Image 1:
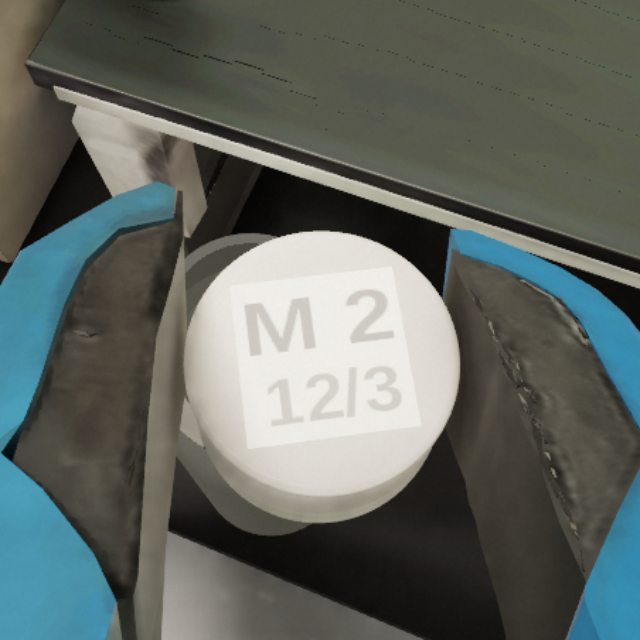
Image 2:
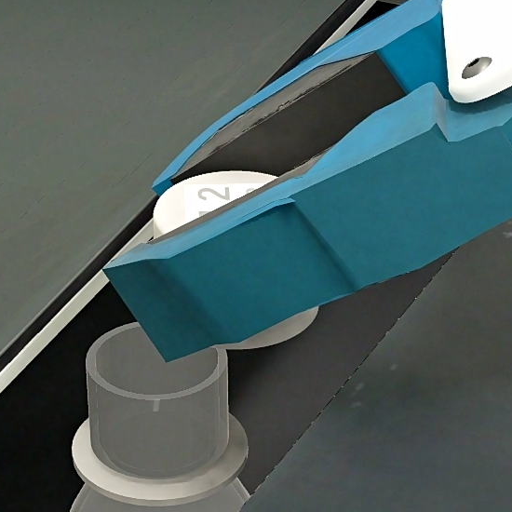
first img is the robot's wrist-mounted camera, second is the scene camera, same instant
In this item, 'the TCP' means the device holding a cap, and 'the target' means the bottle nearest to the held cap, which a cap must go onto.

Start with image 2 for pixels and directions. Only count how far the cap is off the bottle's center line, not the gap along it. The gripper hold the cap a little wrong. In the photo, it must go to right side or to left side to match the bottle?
Left side

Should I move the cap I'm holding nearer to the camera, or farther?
I should move it nearer.

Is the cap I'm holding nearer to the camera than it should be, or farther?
It's farther than it should be.
